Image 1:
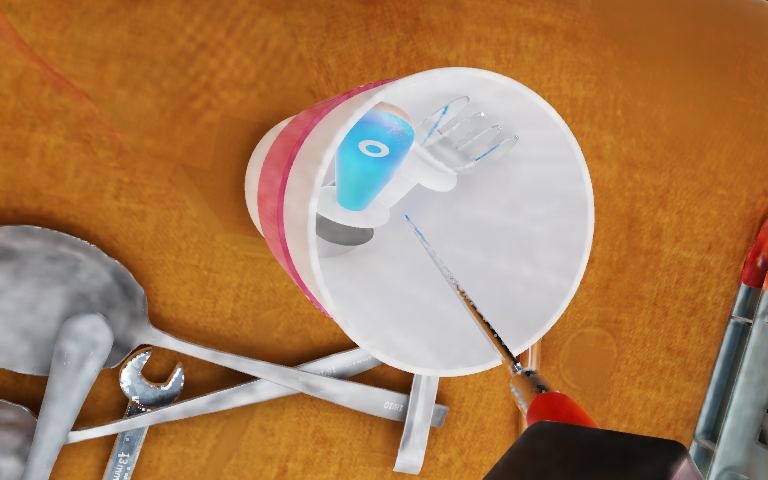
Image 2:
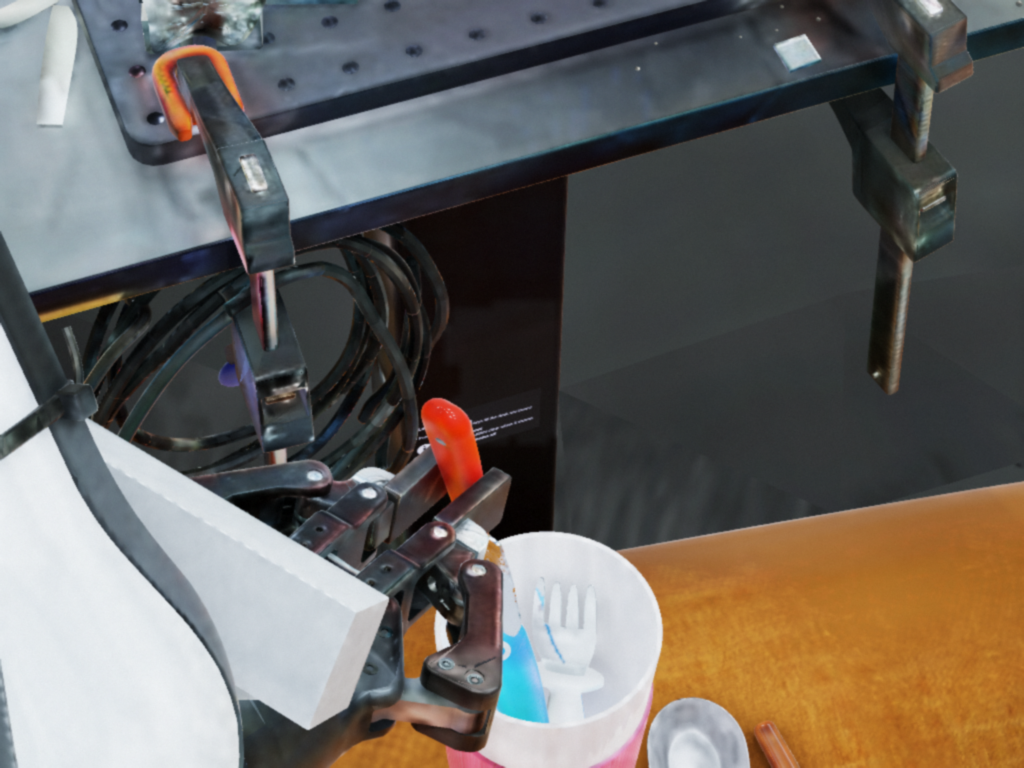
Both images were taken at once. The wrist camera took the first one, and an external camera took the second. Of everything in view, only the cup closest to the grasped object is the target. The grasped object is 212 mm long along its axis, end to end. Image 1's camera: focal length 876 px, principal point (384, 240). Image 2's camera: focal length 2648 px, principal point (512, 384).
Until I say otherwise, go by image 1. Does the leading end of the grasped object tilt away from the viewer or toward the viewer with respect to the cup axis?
Away
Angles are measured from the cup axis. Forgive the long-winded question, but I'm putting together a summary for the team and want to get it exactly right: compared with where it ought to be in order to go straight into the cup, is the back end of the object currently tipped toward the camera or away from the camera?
Toward
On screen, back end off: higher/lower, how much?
Lower, 10°
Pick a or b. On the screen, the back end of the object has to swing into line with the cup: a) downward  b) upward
b
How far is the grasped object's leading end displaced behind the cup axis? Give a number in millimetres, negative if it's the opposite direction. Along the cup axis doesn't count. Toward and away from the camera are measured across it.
-16
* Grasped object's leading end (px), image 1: (408, 221)
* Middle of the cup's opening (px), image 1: (458, 225)
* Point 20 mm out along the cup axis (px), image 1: (488, 232)
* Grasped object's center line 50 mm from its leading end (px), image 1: (445, 272)
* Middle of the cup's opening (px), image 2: (548, 627)
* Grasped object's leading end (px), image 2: (508, 634)
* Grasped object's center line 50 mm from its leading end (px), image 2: (494, 588)
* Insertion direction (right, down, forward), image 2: [-0.01, 0.59, 0.81]
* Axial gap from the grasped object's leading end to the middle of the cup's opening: 3 mm
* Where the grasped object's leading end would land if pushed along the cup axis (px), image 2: (508, 637)
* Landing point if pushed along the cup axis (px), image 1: (405, 220)
